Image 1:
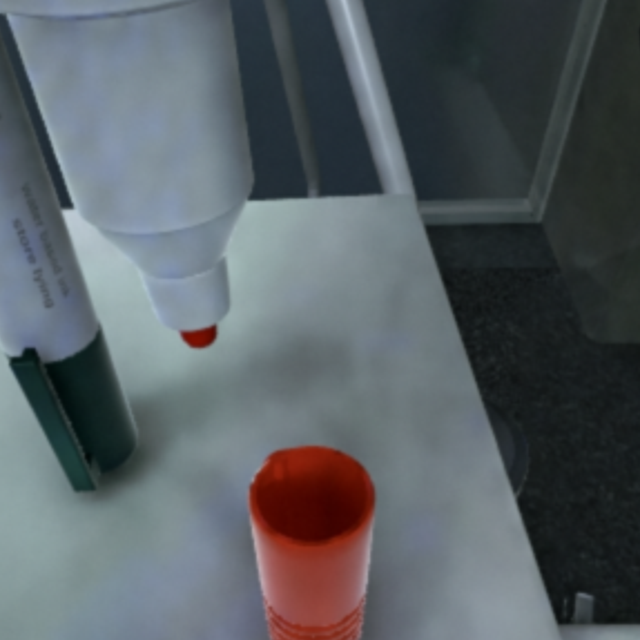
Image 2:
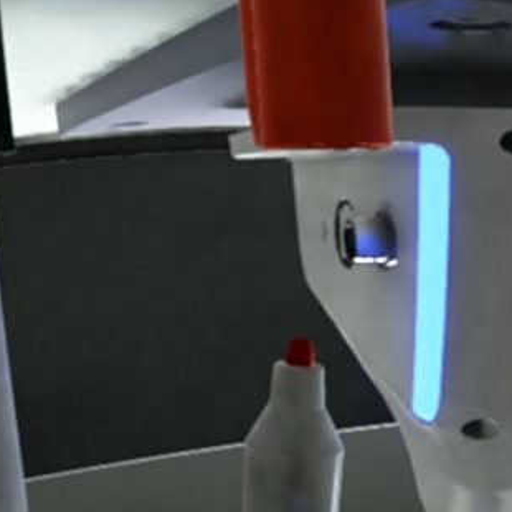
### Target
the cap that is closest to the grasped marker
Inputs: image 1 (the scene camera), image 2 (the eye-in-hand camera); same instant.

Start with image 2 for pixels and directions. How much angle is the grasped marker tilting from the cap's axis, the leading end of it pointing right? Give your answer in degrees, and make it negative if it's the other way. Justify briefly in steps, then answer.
Leading end at [300, 337]
20 mm back along its center line: [292, 468]
If it were straight, that would be at [306, 469]
The difference has a component of 13.7 px left
At about 6.69 px/mm, that's 13.7 / 6.69 = 2.0 mm
Its back end leans asin(2.0 / 20) = 6° that way, so its leading end points right
Answer: +6
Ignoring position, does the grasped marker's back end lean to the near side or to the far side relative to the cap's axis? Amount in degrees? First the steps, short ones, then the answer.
Leading end at [300, 337]
20 mm back along its center line: [292, 468]
If it were straight, that would be at [306, 469]
The difference has a component of 0.2 px to the far side
At about 1.98 px/mm, that's 0.2 / 1.98 = 0.1 mm
Its back end leans asin(0.1 / 20) = 0° that way
Answer: 0°
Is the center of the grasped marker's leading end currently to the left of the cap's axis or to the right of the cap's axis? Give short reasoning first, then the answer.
Leading end at [300, 337], cap at [326, 146]
Gap along the axis ≈ 27.2 mm
Pushed straight in, it lands at [288, 149]
Its miss has a component of 38.4 px left
Scale that way ≈ 7.6 px/mm
Offset = 38.4 / 7.6 = 5.1 mm
Answer: Left
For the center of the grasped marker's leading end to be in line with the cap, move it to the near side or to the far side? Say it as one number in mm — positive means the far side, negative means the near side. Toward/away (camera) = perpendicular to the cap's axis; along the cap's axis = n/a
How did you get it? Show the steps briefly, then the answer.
Image 2: leading end at [300, 337], cap at [326, 146]
Image 1: leading end at [202, 343], cap at [311, 493]
Let g be the gap along the axis, d the offset away from image 2's camera, and s the offset to the right in image 2
s ≈ -5.1 mm
In image 2 it looks 27.5 mm out along the axis: 1.0 g + 0.03 d = 27.5
In image 1 it looks -10.5 mm across the axis (right is positive): -0.87 d + 0.49 s = -10.5
Solving: g = 27.2 mm, d = 9.2 mm
Answer: -9.2
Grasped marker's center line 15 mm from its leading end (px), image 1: [167, 199]
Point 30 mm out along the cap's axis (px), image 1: [307, 319]
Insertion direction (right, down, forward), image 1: [-0.01, 0.61, 0.79]
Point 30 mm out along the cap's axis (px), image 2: [338, 368]
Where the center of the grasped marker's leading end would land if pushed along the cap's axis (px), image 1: [231, 496]
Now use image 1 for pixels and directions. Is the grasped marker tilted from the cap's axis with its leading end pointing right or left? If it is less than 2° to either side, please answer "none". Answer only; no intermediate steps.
Right
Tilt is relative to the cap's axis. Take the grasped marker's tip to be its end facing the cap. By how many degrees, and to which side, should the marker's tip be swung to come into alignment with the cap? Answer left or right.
3 degrees, left
